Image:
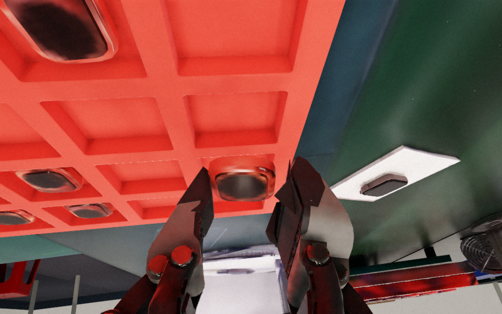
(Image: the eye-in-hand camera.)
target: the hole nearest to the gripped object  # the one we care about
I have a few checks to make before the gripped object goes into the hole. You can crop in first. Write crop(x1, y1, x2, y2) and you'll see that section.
crop(140, 30, 340, 230)
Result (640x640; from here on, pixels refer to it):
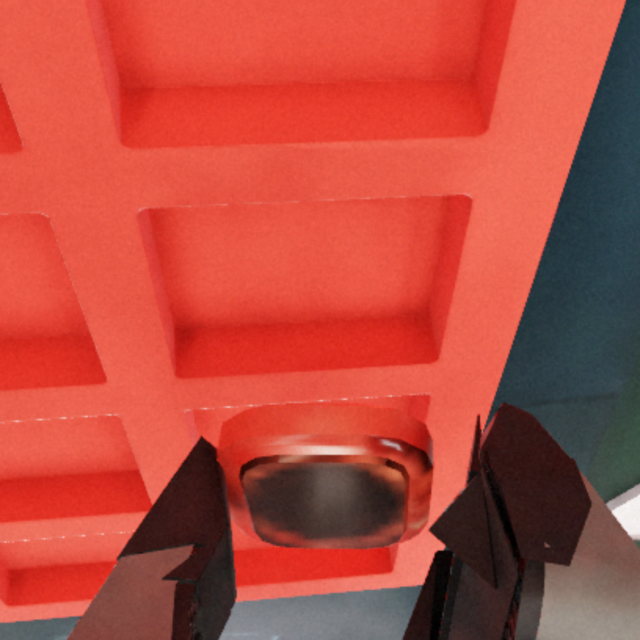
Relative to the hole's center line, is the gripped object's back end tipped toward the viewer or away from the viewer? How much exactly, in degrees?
3 degrees toward
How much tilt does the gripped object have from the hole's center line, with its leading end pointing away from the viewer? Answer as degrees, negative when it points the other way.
+3
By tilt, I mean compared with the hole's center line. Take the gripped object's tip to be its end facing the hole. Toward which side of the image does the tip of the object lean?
Right
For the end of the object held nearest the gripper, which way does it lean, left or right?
left
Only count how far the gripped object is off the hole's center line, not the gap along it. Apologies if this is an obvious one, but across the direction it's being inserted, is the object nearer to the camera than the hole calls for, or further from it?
further
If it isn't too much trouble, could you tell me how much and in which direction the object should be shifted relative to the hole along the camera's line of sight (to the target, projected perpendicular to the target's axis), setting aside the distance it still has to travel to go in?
1 mm toward the camera
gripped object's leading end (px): [328, 455]
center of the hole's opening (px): [308, 298]
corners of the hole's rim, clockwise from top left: [136, 210], [483, 193], [437, 364], [169, 382]
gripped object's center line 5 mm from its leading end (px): [327, 483]
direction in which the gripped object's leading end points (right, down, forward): [0.02, -0.86, 0.51]
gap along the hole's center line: 30 mm
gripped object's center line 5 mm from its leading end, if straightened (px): [331, 483]
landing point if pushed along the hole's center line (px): [310, 300]
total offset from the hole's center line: 1 mm
